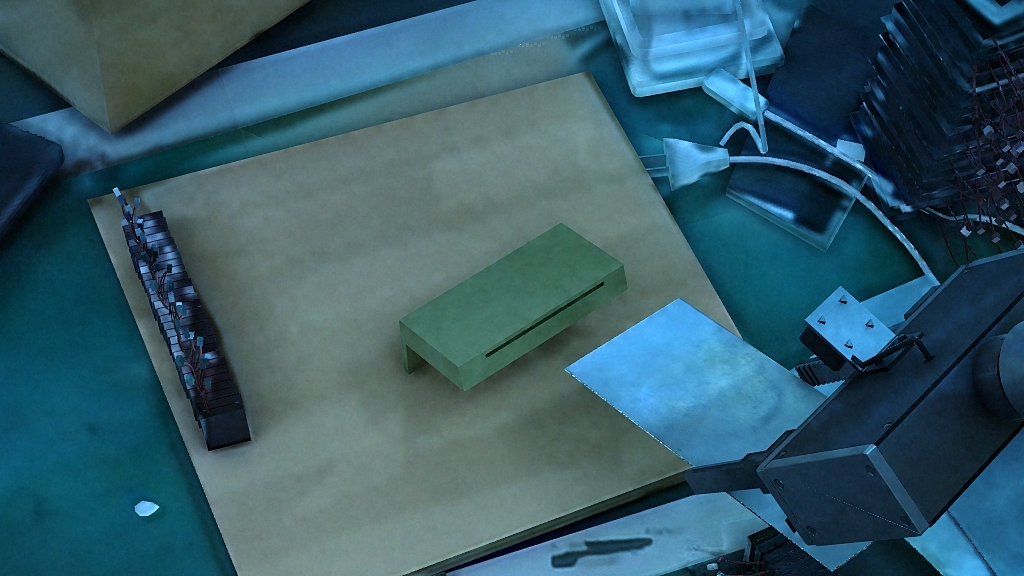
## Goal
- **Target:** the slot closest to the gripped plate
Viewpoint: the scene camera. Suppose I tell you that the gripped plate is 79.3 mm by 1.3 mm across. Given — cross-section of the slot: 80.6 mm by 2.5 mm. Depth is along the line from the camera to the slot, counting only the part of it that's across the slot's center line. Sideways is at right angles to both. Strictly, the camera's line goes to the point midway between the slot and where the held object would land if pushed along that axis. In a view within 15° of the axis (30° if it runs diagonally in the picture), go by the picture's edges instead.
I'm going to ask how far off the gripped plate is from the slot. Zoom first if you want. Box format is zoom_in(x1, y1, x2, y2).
zoom_in(420, 166, 830, 576)
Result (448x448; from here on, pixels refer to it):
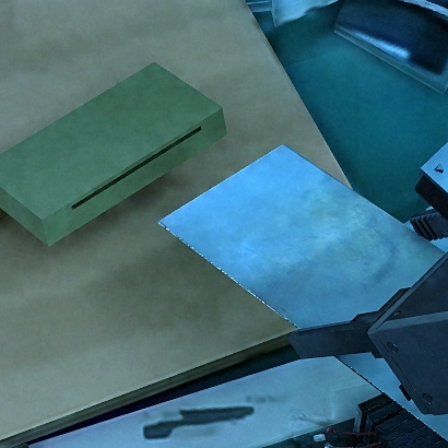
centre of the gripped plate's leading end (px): (221, 182)
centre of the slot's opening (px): (137, 167)
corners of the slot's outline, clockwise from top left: (71, 206), (200, 125), (201, 129), (72, 210)
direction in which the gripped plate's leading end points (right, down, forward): [-0.58, -0.42, 0.70]
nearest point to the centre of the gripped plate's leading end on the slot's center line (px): (171, 192)
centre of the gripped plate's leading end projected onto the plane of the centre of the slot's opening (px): (187, 158)

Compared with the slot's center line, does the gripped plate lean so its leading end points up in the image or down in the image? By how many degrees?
0°

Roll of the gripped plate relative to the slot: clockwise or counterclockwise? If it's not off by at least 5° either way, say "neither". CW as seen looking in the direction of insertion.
neither

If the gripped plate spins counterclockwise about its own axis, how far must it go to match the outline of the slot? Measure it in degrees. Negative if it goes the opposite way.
1

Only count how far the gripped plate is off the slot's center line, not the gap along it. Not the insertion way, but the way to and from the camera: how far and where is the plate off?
26.4 mm too far from the camera

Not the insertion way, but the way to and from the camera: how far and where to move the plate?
26.4 mm closer to the camera
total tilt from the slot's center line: 0°
